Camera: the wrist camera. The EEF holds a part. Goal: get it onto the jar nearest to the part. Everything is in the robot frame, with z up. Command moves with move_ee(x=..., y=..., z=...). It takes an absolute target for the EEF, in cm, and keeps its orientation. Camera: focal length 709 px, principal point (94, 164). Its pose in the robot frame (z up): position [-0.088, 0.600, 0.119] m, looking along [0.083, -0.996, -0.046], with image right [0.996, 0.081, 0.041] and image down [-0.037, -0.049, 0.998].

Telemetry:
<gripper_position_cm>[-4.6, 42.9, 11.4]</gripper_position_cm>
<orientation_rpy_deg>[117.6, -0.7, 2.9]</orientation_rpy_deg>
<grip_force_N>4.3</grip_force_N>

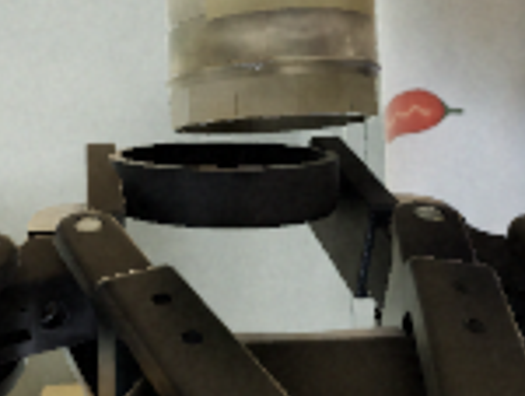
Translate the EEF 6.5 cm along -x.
move_ee(x=-11.1, y=42.9, z=11.4)
